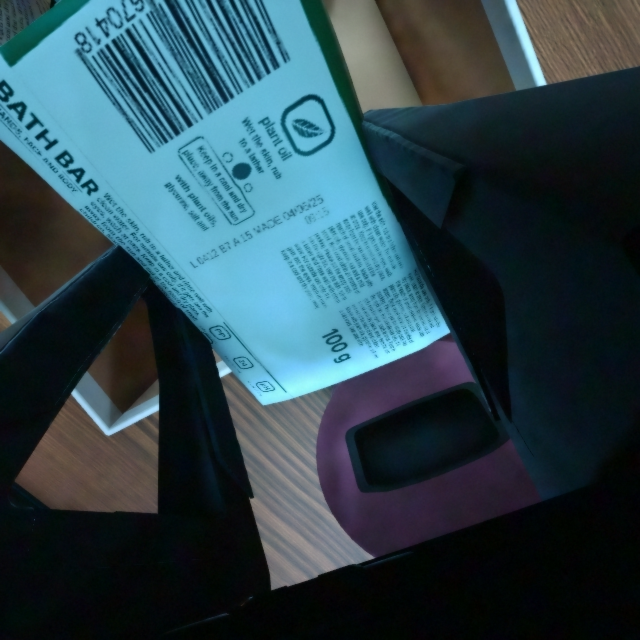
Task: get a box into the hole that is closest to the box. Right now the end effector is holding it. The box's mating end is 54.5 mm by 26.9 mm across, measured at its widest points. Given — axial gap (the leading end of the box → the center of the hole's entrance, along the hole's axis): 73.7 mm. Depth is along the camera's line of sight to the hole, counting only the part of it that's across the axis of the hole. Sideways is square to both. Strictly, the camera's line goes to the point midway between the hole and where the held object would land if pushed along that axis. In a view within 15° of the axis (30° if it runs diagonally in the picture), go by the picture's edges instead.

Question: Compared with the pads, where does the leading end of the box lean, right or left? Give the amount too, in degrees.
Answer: right, 1 degree
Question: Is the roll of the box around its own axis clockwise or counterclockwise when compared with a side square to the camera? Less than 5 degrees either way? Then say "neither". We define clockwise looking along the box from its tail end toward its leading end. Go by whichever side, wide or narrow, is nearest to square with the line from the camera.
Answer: clockwise
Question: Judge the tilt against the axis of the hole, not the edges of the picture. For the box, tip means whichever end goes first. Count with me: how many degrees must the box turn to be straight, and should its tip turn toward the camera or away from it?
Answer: 12 degrees, away from the camera.
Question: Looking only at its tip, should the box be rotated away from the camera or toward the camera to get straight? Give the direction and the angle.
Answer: Away from the camera, 12°
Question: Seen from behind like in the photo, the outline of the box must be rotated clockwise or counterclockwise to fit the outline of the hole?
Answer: counterclockwise
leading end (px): [348, 349]
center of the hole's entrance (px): [421, 437]
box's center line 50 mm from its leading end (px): [251, 193]
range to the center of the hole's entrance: 17.0 cm
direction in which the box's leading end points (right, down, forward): [0.45, 0.70, 0.56]
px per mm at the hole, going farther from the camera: 2.4
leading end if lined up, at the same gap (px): [369, 343]
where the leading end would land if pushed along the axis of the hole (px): [406, 439]
